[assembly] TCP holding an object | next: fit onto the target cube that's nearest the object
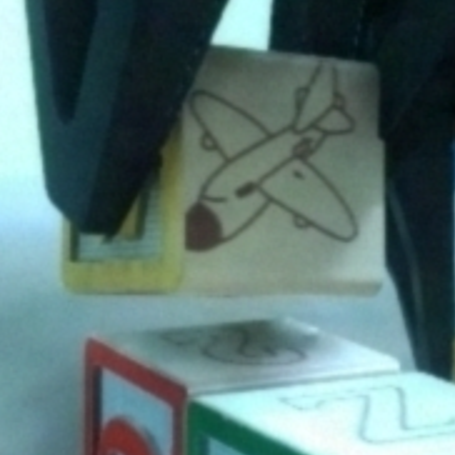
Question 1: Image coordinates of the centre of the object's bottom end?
[217, 295]
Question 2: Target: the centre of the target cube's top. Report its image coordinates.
[238, 344]
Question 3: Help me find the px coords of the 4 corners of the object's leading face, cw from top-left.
[59, 293], [177, 292], [384, 297], [249, 298]
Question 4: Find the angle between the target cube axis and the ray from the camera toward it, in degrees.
77°
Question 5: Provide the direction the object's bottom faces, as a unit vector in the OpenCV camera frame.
[-0.02, 1.00, -0.08]
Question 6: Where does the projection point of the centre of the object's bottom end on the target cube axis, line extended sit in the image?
[239, 304]
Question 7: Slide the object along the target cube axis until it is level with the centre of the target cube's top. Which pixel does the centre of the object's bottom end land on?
[216, 334]
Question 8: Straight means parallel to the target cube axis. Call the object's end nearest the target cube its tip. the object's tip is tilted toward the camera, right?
yes
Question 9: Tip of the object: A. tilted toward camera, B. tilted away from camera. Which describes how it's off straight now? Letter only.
A
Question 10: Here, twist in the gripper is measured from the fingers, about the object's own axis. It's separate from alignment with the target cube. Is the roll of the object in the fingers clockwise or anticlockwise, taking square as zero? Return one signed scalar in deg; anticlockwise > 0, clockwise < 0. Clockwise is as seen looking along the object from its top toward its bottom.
+1
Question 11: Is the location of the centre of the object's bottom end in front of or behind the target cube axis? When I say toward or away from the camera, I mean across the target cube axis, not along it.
behind
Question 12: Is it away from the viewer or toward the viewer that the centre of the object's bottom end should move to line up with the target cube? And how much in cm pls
toward, 0.55 cm
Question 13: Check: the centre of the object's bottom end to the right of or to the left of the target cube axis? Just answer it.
left
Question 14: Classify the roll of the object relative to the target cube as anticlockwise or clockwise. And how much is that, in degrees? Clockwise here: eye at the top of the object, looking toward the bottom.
anticlockwise, 5°
